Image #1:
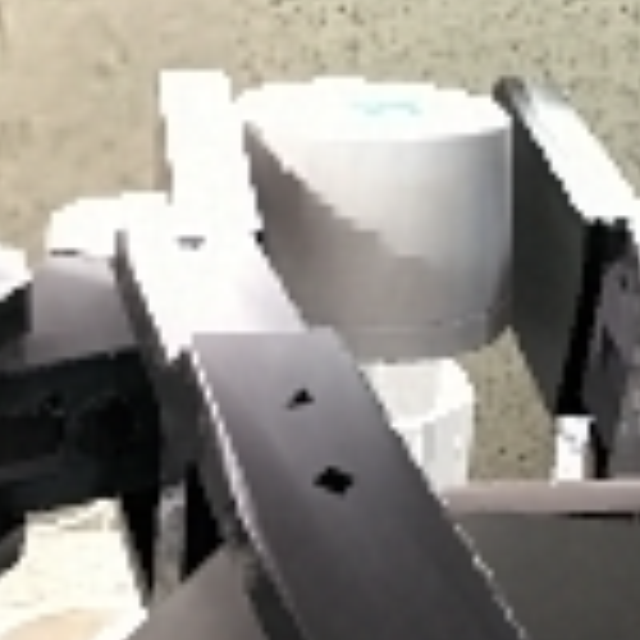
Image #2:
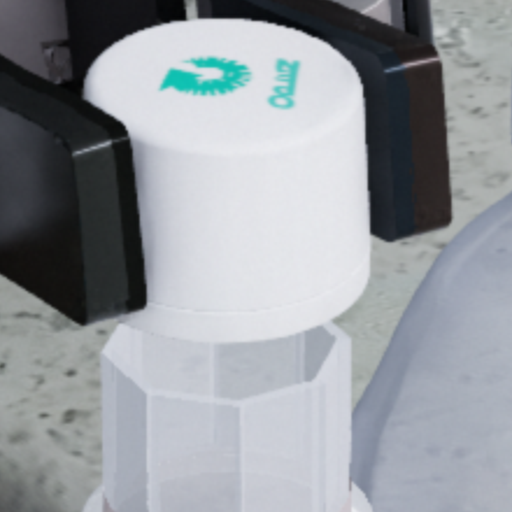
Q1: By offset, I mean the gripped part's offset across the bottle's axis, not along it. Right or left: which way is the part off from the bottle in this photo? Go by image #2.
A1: It's off to the left.
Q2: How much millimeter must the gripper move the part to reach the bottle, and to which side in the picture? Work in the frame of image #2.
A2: 0.6 mm to the right
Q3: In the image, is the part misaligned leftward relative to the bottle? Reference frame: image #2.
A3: Yes
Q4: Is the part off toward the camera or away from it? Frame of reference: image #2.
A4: away
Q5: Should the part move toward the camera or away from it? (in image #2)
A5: toward
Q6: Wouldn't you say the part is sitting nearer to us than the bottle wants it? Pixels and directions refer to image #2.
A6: No
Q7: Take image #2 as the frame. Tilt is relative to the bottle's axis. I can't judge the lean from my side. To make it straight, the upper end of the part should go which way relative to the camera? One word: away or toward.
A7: away
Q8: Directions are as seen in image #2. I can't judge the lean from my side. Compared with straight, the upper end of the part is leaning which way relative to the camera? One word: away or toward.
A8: toward
